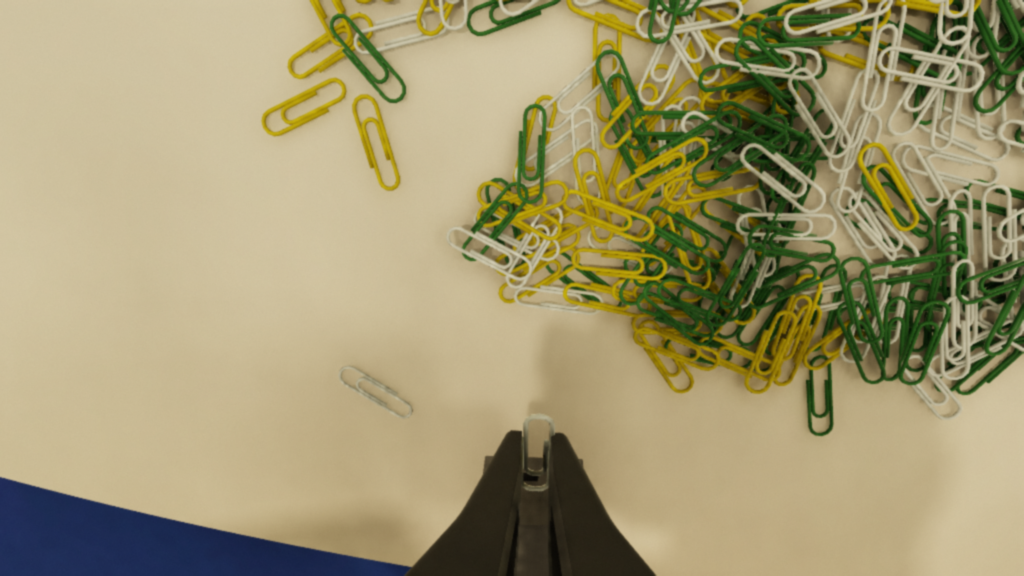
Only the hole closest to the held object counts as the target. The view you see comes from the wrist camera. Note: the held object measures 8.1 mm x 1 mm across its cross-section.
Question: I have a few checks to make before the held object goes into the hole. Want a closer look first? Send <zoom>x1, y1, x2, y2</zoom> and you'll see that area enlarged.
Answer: <zoom>460, 380, 630, 550</zoom>
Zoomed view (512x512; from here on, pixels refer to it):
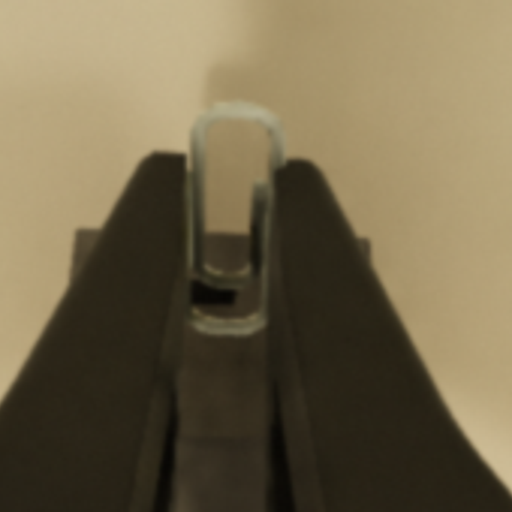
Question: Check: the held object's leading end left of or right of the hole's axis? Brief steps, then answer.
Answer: Leading end at [224, 332], hole at [182, 291]
Gap along the axis ≈ 3.3 mm
Pushed straight in, it lands at [224, 357]
Its miss has a component of 42.4 px right
Scale that way ≈ 11.65 px/mm
Offset = 42.4 / 11.65 = 3.6 mm
=> Right
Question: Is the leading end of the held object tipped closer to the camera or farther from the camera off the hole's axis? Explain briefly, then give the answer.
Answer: If it were straight, the held object would be seen about 36° from end-on
It's seen about 30° from end-on
Its back end leans 36 - 30 = 6° closer to the camera, so its leading end points farther from the camera
=> Farther
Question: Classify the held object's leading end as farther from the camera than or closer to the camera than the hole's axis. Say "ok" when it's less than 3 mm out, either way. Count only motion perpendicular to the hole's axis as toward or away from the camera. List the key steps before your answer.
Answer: Leading end at [224, 332], hole at [182, 291]
Gap along the axis ≈ 3.3 mm
Pushed straight in, it lands at [224, 357]
Its miss has a component of 65.4 px closer to the camera
Scale that way ≈ 10.26 px/mm
Offset = 65.4 / 10.26 = 6.4 mm
=> Closer
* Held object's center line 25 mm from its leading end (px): [230, 141]
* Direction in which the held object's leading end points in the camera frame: [0.01, 0.81, 0.59]
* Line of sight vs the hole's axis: 37 degrees
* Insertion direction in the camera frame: [0.01, 0.86, 0.51]
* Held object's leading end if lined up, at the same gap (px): [182, 266]
